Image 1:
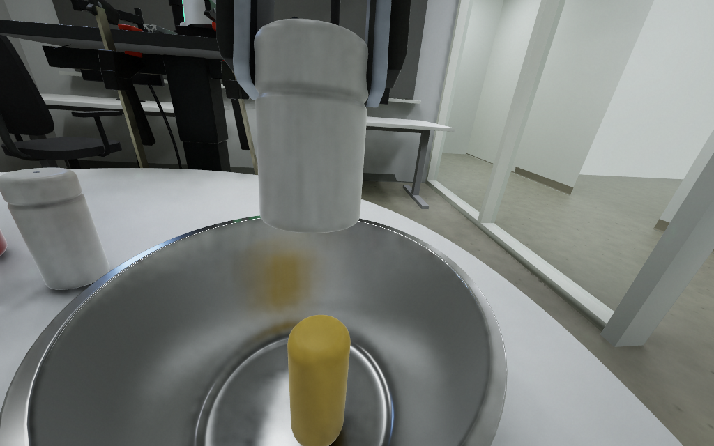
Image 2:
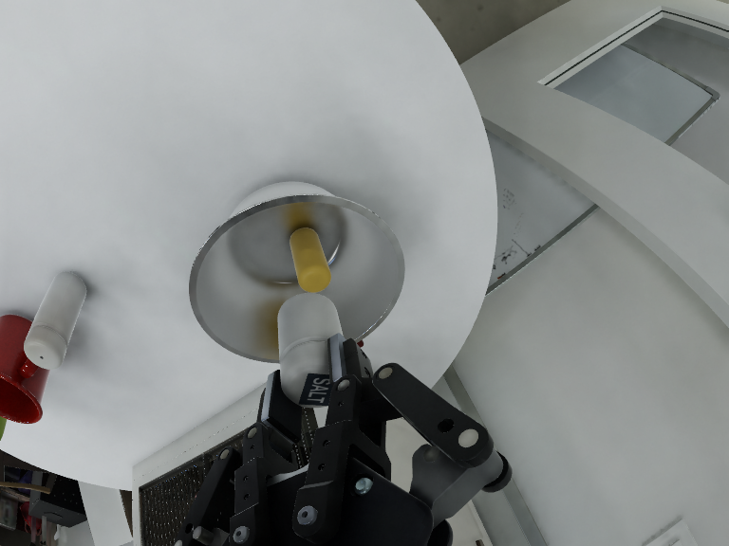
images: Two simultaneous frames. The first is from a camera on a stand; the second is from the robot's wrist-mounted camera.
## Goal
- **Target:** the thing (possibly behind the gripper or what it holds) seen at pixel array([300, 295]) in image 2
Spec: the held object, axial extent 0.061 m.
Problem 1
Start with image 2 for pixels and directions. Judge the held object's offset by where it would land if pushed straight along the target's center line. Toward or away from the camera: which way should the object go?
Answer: Away from the camera
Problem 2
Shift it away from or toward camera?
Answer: Away
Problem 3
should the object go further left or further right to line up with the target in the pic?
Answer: further left
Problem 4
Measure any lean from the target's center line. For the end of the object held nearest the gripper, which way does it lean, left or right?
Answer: left
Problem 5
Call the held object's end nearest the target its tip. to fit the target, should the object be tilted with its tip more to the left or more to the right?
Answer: left
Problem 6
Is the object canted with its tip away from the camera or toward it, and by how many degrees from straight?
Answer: Tip away from the camera, 7°
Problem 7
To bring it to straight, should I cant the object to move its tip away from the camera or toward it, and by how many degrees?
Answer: Tip toward the camera, 7°
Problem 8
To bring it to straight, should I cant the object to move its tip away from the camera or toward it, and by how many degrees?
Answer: Tip toward the camera, 7°
